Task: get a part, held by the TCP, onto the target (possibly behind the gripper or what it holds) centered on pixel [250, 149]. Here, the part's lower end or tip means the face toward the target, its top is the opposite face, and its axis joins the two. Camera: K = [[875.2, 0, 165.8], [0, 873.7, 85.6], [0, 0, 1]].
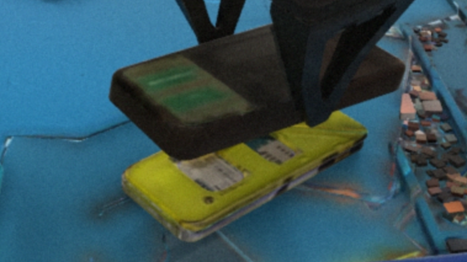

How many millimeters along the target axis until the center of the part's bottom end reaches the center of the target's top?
37.1 mm
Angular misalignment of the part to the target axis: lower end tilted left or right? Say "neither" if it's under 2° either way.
left
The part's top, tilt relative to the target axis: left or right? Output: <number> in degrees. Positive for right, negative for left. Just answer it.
+5
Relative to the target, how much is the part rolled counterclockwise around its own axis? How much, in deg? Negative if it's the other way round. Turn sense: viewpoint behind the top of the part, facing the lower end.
-4
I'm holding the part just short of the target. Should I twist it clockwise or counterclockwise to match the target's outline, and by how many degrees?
Counterclockwise, 4 degrees.
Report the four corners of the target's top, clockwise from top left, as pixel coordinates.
(119, 169), (295, 84), (373, 130), (193, 231)
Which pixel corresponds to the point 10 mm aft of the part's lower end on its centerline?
(257, 70)
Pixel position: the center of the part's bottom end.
(254, 88)
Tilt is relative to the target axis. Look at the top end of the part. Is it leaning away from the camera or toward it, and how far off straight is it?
Away from the camera, 3 degrees
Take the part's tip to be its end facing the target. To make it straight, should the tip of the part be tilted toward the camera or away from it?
The tip should be tilted 3° away from the camera.
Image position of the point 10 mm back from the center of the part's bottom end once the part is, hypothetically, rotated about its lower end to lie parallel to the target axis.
(255, 70)
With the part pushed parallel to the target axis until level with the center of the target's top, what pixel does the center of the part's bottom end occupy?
(249, 152)
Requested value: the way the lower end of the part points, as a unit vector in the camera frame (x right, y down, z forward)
[-0.10, 0.85, 0.52]
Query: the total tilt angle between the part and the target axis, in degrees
6°
